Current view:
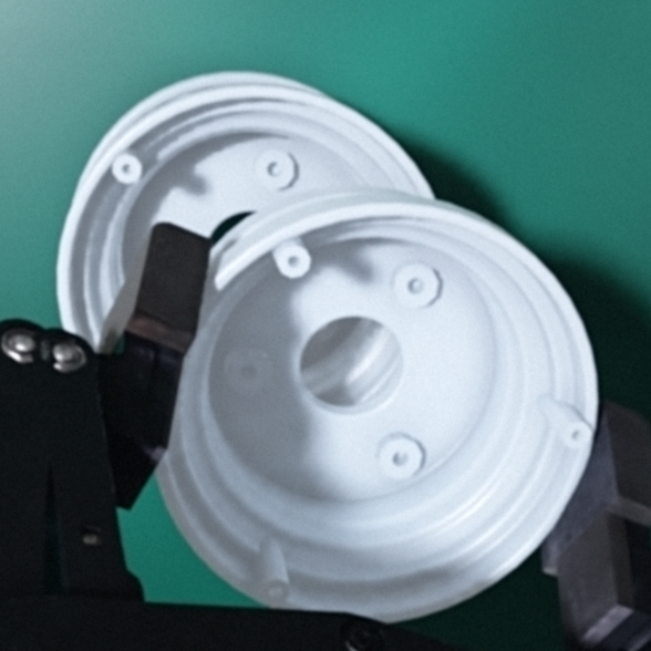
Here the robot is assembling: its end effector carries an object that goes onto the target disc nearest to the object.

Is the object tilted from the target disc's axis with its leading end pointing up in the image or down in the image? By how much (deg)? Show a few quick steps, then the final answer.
Leading end at (348, 358)
30 mm back along its center line: (385, 435)
If it were straight, that would be at (377, 420)
The difference has a component of 15.5 px down in the image
At about 7.35 px/mm, that's 15.5 / 7.35 = 2.1 mm
Its back end leans asin(2.1 / 30) = 4° that way, so its leading end points up in the image
=> up, 4°
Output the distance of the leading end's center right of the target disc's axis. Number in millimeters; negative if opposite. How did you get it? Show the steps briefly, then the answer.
Leading end at (348, 358), target disc at (260, 288)
Gap along the axis ≈ 7.3 mm
Pushed straight on, it lands at (342, 346)
Its miss has a component of 80.8 px right
Scale that way ≈ 6.53 px/mm
Offset = 80.8 / 6.53 = 12.4 mm
=> 12.4
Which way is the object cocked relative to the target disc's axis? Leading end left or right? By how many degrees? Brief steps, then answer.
Leading end at (348, 358)
30 mm back along its center line: (385, 435)
If it were straight, that would be at (377, 420)
The difference has a component of 8.0 px right
At about 7.67 px/mm, that's 8.0 / 7.67 = 1.0 mm
Its back end leans asin(1.0 / 30) = 2° that way, so its leading end points left
=> left, 2°
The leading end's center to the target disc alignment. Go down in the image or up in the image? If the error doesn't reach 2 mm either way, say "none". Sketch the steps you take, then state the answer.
Leading end at (348, 358), target disc at (260, 288)
Gap along the axis ≈ 7.3 mm
Pushed straight on, it lands at (342, 346)
Its miss has a component of 60.9 px down in the image
Scale that way ≈ 6.37 px/mm
Offset = 60.9 / 6.37 = 9.6 mm
=> up
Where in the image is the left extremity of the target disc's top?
(56, 296)
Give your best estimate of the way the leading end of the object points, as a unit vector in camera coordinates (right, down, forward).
[-0.20, -0.37, 0.91]
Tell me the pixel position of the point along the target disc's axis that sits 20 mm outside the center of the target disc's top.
(269, 319)
